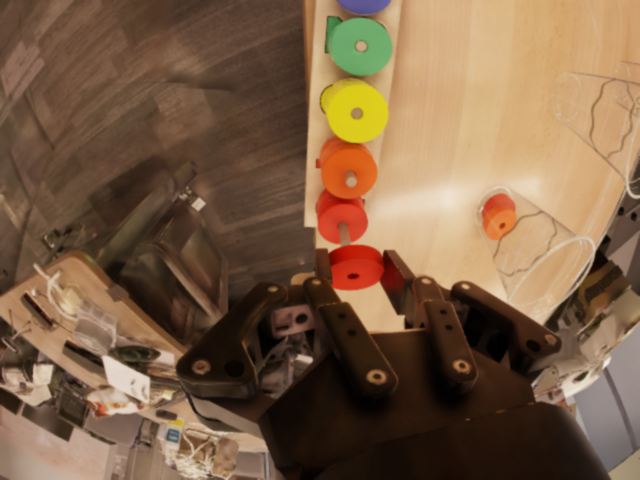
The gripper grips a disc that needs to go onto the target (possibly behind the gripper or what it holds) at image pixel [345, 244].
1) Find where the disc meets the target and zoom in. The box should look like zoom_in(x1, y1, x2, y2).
zoom_in(300, 190, 400, 290)
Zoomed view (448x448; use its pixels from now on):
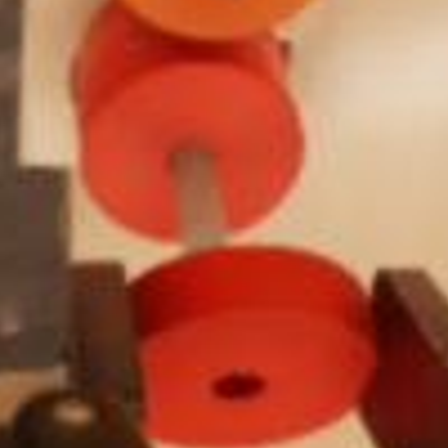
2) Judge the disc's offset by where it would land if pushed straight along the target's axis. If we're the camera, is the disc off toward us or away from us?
toward us
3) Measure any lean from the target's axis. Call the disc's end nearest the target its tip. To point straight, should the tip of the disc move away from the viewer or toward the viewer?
away
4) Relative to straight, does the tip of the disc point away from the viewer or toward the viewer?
toward
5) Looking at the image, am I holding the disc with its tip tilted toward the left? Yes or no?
No
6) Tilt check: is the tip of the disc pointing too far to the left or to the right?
right
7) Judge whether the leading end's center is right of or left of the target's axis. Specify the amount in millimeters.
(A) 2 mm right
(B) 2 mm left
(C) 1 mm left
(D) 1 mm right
A
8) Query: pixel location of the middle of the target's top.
(205, 244)
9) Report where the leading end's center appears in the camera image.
(235, 323)
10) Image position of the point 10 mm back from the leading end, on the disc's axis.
(242, 386)
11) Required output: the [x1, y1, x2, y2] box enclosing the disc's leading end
[99, 242, 368, 390]
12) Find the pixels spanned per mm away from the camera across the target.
5.1
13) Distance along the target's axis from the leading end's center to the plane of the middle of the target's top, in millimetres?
21 mm
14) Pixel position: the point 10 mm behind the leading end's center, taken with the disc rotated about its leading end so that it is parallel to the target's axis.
(244, 375)
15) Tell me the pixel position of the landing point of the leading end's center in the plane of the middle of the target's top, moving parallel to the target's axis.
(217, 227)
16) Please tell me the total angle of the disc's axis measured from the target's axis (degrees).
14°
